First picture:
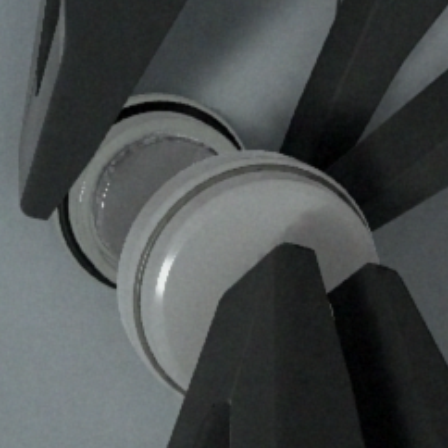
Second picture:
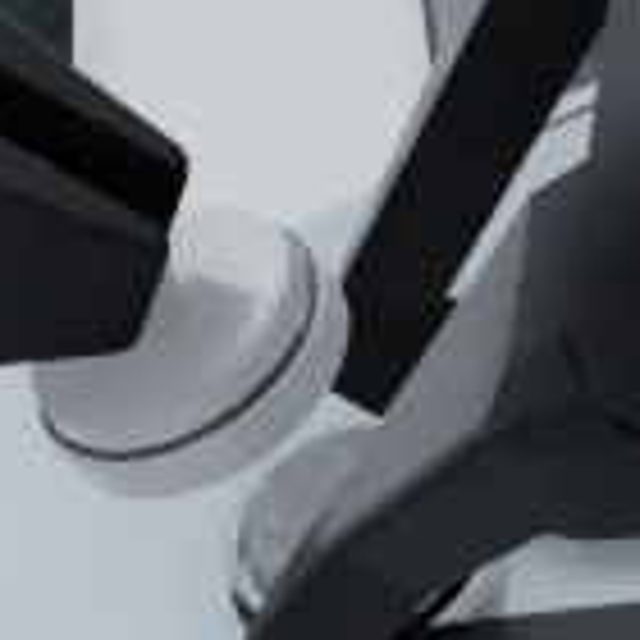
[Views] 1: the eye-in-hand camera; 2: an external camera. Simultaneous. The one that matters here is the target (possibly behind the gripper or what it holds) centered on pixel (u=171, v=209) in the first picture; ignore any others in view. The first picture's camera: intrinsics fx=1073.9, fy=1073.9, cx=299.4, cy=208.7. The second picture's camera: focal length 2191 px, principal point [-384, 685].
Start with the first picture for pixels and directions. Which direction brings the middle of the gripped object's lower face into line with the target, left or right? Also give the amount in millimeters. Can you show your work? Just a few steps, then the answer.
Leading end at [243, 275], target at [171, 209]
Gap along the axis ≈ 25.9 mm
Pushed straight on, it lands at [179, 220]
Its miss has a component of 7.3 px right
Scale that way ≈ 7.12 px/mm
Offset = 7.3 / 7.12 = 1.0 mm
Answer: left, 1.0 mm
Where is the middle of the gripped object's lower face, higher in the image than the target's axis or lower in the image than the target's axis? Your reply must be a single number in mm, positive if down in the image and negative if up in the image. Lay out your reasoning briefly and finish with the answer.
Leading end at [243, 275], target at [171, 209]
Gap along the axis ≈ 25.9 mm
Pushed straight on, it lands at [179, 220]
Its miss has a component of 11.9 px down in the image
Scale that way ≈ 7.08 px/mm
Offset = 11.9 / 7.08 = 1.7 mm
Answer: 1.7
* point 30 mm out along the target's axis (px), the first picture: [246, 273]
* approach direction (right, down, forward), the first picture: [-0.38, -0.24, 0.89]
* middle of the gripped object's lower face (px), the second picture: [201, 376]
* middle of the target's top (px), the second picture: [333, 511]
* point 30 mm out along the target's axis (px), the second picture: [195, 335]
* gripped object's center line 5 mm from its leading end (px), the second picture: [176, 343]
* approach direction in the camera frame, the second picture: [0.63, 0.50, 0.59]
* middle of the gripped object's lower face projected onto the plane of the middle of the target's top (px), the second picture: [319, 525]
